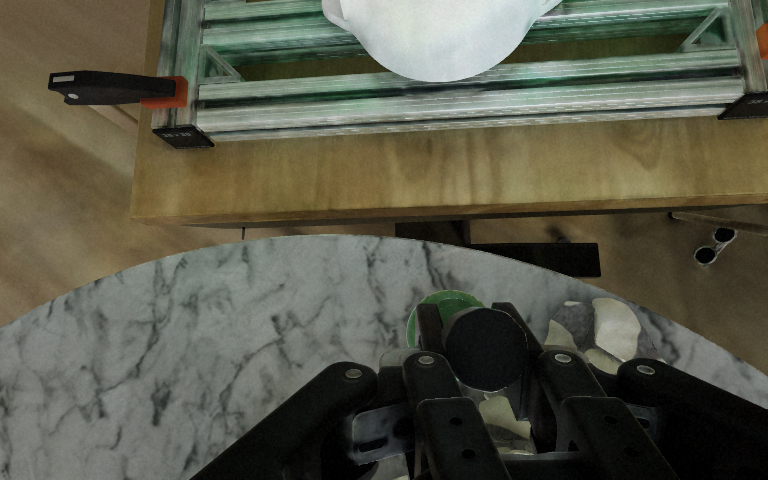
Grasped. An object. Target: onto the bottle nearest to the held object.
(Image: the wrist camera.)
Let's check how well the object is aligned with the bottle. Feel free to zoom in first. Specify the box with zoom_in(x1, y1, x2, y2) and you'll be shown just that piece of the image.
zoom_in(360, 260, 530, 430)
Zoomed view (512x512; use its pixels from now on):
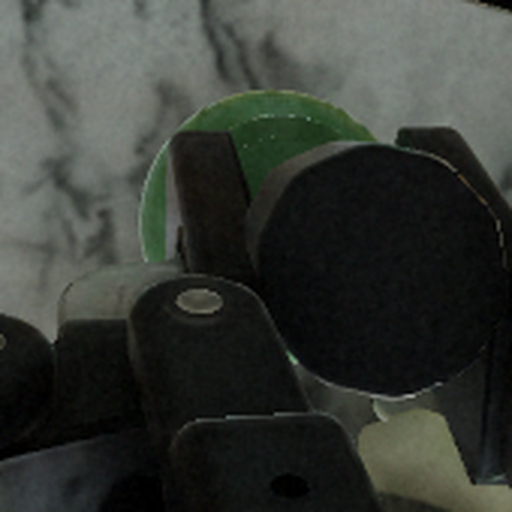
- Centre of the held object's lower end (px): [351, 255]
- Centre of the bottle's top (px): [285, 219]
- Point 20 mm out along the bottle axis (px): [289, 217]
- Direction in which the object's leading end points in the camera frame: [0.01, 0.11, 0.99]
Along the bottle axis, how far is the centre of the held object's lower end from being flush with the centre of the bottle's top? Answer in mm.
Hard to tell from nearly end-on: roughly 27 to 46 mm. A side view would help.
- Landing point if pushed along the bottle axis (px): [333, 252]
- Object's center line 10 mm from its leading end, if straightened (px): [358, 257]
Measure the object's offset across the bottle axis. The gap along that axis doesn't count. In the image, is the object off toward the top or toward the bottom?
Bottom
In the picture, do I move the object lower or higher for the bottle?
Move it higher in the picture.
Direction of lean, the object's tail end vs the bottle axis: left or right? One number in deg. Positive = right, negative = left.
7
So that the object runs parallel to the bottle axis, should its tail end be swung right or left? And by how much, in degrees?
Left, 7 degrees
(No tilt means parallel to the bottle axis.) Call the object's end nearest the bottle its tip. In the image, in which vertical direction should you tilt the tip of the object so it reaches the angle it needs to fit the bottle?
Down
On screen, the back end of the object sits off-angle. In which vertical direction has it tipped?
Down
